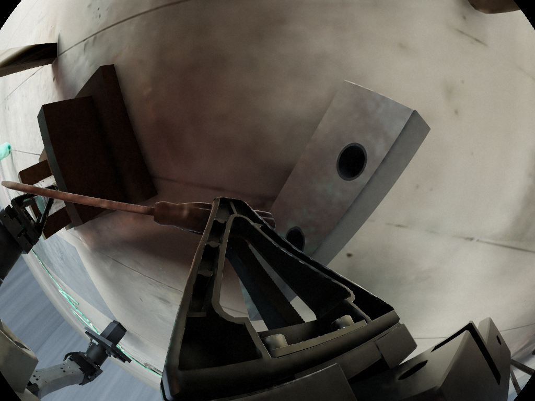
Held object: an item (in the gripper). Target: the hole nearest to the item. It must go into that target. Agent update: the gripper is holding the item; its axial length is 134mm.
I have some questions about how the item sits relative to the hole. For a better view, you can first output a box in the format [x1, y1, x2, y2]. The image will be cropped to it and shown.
[170, 140, 360, 330]
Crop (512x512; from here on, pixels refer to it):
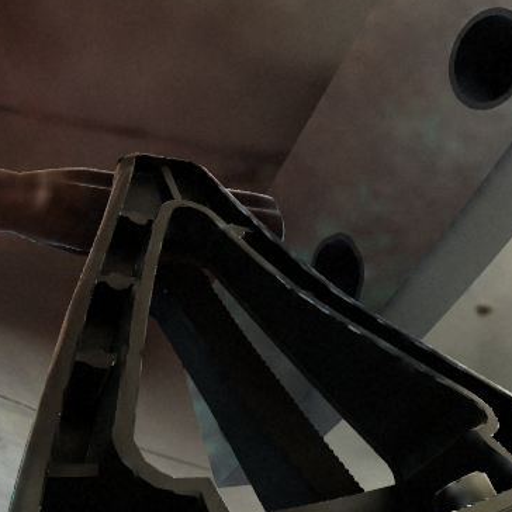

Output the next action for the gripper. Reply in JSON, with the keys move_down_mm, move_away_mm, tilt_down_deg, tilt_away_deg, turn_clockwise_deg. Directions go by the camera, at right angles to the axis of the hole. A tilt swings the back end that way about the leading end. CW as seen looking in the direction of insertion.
{"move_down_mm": 6.9, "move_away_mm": -1.8, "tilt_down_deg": -1, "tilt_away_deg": -1, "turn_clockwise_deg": 0}

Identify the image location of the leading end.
(271, 234)

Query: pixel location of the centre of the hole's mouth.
(334, 277)

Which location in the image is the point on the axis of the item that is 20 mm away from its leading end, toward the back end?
(169, 223)

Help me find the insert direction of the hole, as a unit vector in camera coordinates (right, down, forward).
[0.85, 0.17, 0.49]

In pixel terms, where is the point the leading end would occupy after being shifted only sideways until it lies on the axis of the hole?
(272, 272)

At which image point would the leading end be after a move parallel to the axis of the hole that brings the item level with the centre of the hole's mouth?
(332, 242)

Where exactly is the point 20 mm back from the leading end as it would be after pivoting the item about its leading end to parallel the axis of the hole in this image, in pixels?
(169, 221)

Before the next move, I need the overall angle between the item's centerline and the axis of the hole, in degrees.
1
